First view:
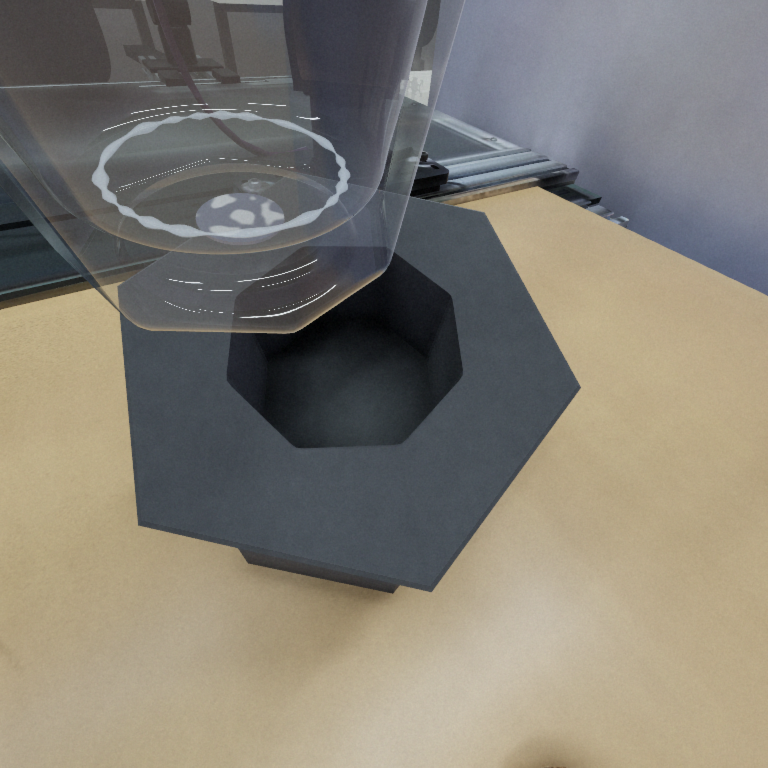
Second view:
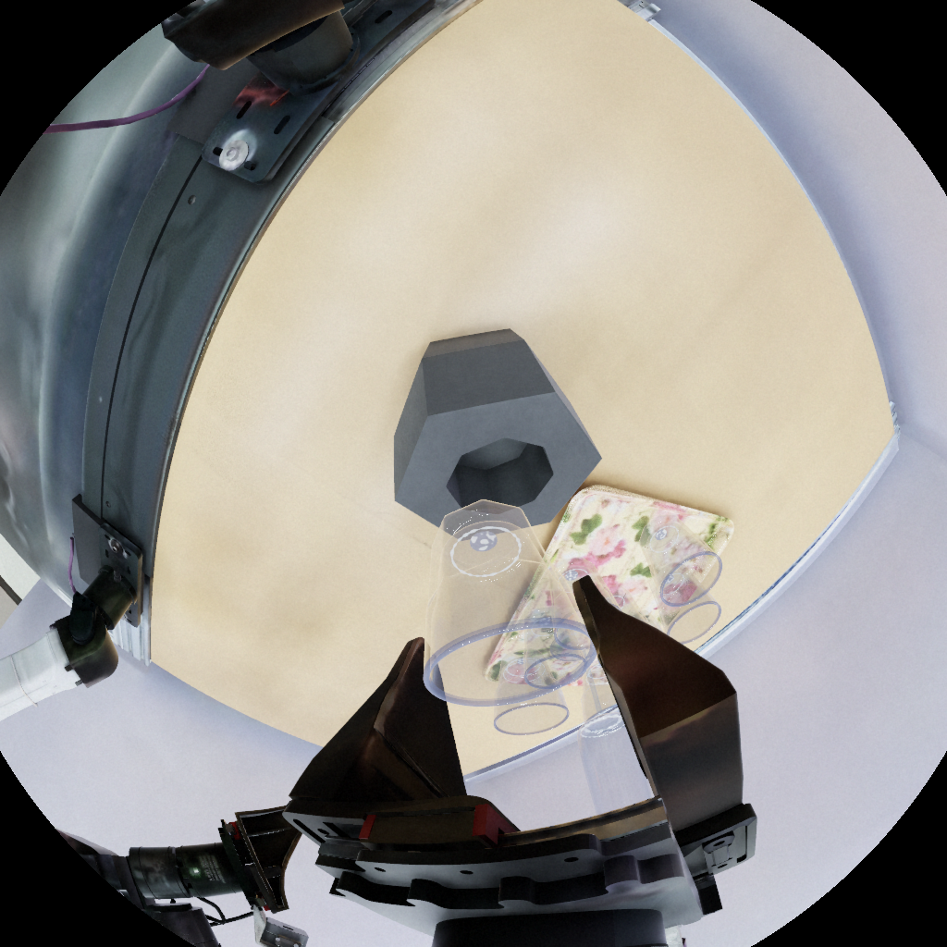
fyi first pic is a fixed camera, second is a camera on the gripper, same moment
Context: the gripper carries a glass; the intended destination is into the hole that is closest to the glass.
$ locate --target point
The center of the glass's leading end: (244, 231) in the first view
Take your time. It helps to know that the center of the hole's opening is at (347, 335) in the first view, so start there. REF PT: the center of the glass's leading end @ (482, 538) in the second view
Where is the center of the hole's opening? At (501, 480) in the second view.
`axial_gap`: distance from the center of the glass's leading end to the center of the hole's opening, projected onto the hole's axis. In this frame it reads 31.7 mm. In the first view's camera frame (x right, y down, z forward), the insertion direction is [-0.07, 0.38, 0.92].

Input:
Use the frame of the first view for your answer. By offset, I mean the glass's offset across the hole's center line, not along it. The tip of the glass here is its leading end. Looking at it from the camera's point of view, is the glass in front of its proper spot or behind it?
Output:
behind
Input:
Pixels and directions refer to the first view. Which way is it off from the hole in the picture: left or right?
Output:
Left
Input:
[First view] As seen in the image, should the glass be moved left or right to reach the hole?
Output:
Right
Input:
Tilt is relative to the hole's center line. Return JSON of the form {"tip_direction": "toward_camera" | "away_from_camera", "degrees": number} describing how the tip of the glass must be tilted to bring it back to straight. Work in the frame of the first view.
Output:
{"tip_direction": "away_from_camera", "degrees": 11}
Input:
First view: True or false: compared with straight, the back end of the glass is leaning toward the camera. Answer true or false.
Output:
false
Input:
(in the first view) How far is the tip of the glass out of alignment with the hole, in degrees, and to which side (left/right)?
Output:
6 degrees, left
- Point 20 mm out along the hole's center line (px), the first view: (344, 283)
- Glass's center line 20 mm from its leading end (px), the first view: (212, 81)
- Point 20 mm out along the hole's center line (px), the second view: (509, 509)
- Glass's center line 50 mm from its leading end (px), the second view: (502, 624)
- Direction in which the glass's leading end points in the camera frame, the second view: [-0.13, -0.55, 0.82]
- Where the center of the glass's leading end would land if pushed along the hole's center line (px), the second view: (472, 489)
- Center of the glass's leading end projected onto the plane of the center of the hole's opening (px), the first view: (280, 330)
